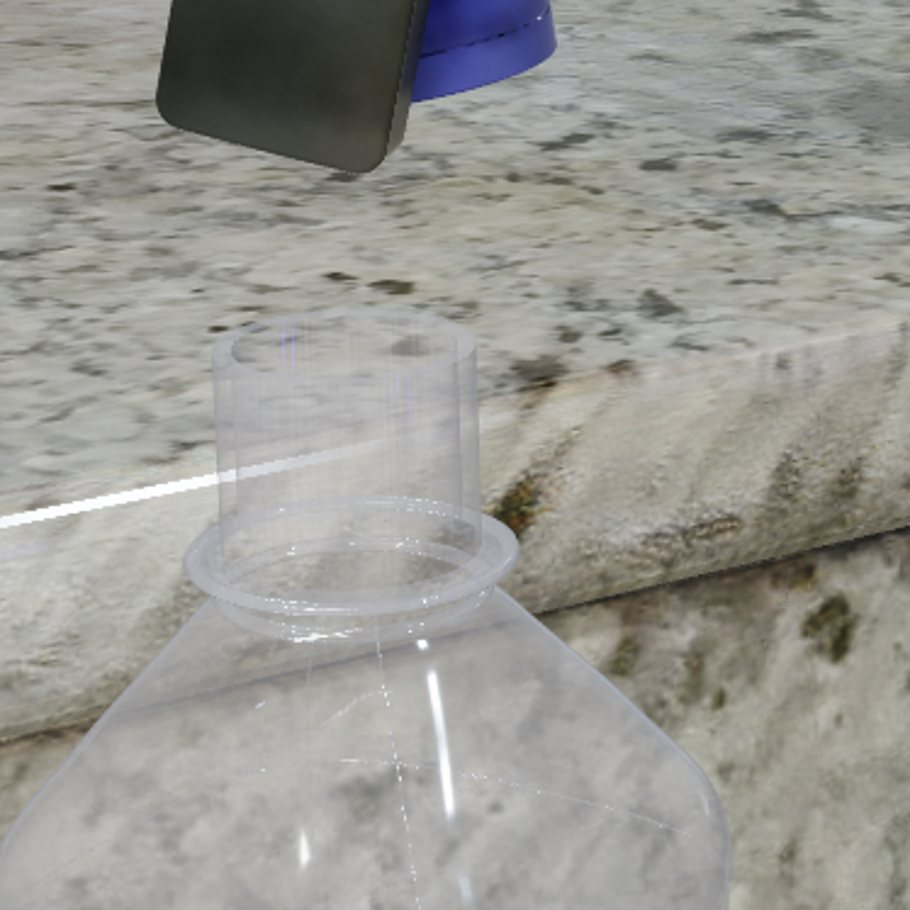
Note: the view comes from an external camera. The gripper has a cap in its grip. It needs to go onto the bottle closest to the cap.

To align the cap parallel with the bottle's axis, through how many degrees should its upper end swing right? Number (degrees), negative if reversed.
8
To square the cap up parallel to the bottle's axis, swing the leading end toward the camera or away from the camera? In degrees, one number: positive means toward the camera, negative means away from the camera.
-1
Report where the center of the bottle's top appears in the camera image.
(343, 345)
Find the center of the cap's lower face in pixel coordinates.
(392, 74)
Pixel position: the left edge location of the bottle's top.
(209, 350)
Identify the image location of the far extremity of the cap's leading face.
(390, 44)
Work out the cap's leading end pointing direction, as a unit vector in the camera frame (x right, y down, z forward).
[0.16, 0.96, 0.24]
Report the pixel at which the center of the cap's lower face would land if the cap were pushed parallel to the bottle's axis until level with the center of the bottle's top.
(401, 344)
